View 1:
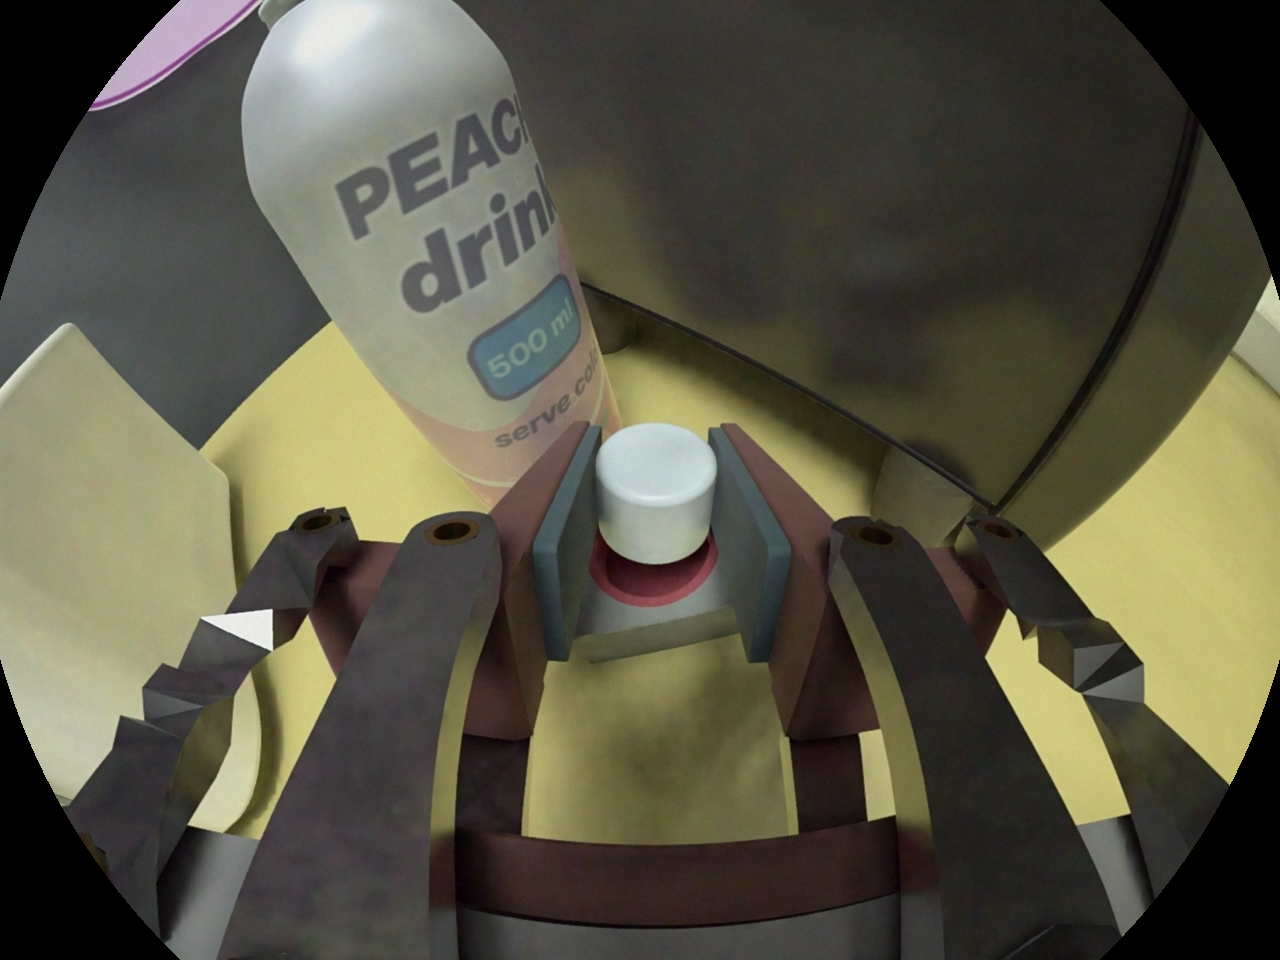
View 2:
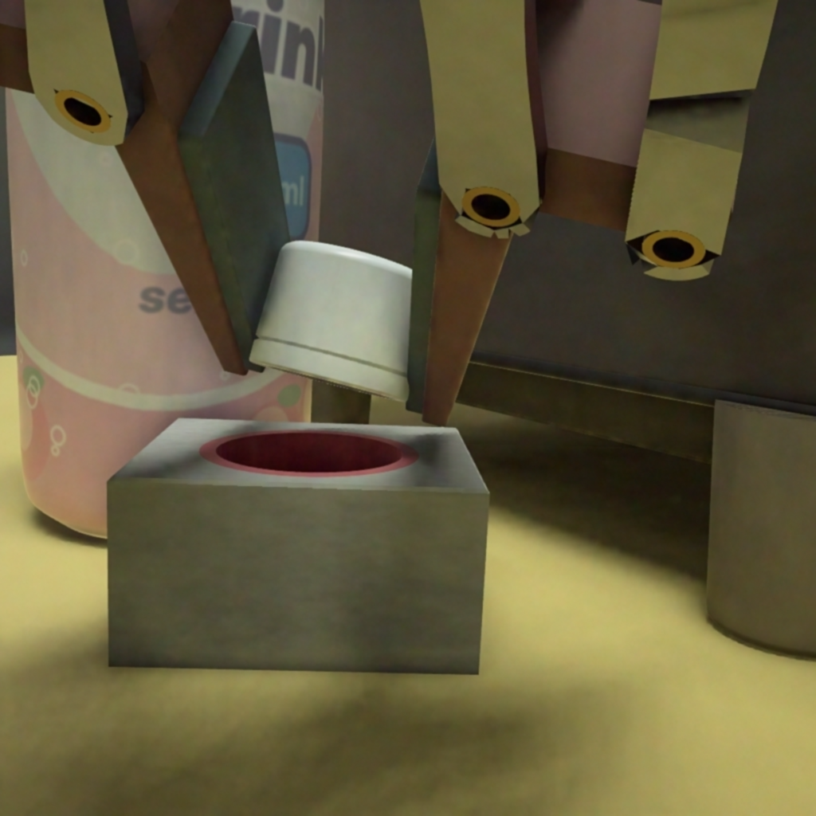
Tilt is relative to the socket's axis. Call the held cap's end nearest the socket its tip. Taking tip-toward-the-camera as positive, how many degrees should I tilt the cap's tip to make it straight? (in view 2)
-9 degrees

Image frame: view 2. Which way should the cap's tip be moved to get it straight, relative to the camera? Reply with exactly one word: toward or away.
away

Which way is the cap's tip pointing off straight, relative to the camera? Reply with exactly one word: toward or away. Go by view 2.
toward

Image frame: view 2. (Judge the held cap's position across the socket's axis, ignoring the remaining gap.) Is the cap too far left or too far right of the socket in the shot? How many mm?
Right, 2.6 mm

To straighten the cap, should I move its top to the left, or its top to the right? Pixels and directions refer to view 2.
Top to the left

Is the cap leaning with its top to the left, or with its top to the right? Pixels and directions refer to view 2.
Top to the right

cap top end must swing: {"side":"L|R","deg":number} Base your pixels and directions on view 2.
{"side":"L","deg":13}

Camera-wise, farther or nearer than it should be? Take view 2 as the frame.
Nearer

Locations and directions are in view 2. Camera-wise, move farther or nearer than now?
Farther

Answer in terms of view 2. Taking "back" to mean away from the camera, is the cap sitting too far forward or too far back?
too far forward
